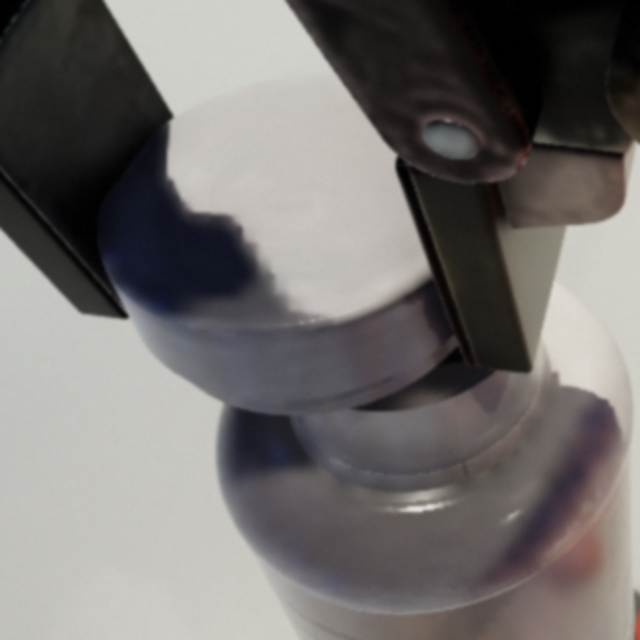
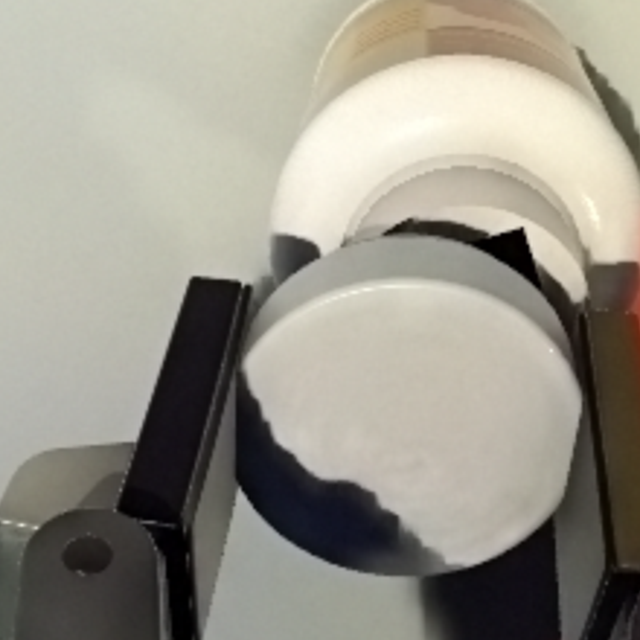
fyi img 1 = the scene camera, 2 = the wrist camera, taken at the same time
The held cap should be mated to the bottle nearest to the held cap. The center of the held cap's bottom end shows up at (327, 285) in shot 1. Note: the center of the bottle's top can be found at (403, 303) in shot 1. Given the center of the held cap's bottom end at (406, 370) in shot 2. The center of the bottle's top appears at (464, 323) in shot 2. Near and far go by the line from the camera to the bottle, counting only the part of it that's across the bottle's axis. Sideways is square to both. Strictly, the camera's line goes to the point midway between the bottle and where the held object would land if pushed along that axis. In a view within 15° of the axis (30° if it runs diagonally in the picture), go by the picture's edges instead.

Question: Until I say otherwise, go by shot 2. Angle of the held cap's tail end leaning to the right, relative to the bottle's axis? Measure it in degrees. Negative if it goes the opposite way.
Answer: 1

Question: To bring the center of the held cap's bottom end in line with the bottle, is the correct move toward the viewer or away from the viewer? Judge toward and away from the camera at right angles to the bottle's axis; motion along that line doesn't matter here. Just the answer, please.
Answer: Toward

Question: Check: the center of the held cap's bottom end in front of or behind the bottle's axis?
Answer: Behind

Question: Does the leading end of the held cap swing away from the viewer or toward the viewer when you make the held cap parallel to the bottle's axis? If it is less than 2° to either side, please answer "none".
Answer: none

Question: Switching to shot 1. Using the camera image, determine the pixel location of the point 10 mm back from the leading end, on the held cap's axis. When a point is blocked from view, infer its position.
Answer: (309, 224)

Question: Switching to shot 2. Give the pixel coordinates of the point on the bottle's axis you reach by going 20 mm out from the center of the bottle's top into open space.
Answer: (469, 413)

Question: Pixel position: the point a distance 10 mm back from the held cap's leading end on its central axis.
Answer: (405, 416)

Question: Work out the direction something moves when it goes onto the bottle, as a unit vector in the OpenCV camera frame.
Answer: [0.14, -0.37, 0.92]

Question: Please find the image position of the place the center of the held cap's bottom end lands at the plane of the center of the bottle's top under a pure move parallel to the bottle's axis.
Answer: (407, 345)

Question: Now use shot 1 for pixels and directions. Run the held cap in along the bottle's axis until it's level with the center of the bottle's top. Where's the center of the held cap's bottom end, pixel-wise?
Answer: (337, 319)

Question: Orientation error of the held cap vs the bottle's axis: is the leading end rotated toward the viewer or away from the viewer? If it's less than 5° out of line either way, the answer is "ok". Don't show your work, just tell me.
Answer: ok
